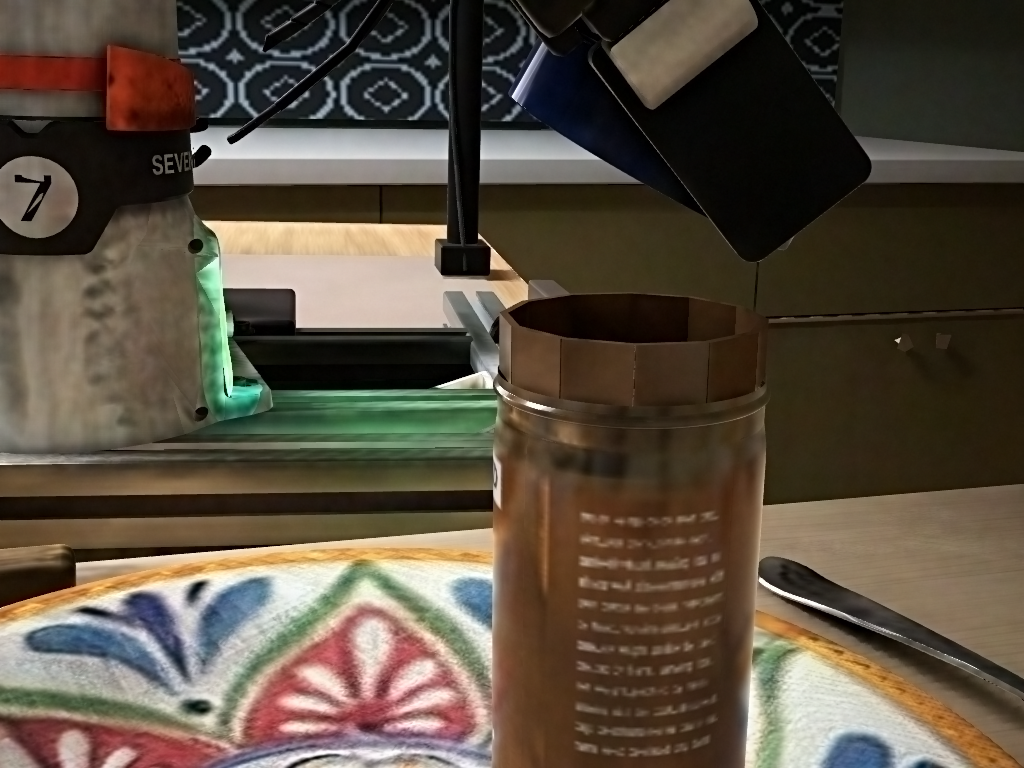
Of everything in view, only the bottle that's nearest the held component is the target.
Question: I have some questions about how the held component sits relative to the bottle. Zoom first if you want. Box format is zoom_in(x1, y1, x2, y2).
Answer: zoom_in(420, 0, 890, 470)
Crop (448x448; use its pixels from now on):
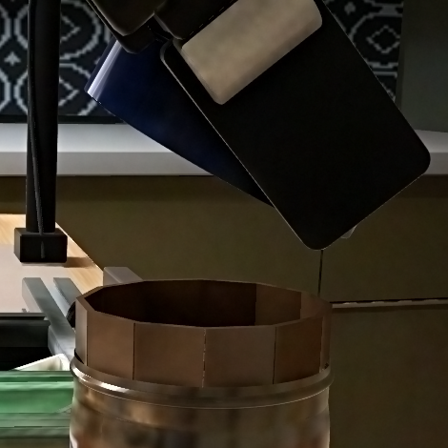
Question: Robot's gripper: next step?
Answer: Tilt the held component's top 27° left, pivoting on its bottom. Shift the held component 1.1 mm left and 2.2 mm farther from the camera. Then guide it straight on.
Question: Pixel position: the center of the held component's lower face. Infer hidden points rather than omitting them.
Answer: (216,162)
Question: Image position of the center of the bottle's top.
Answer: (203,299)
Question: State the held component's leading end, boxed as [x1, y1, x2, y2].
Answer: [83, 88, 348, 239]
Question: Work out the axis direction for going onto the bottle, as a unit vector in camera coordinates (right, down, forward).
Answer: [-0.02, 0.97, 0.25]
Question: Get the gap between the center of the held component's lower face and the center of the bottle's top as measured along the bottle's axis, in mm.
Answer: 23.9 mm
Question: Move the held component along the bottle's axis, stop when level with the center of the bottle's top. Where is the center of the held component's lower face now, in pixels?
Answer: (209,302)
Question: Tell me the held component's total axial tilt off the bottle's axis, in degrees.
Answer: 27°
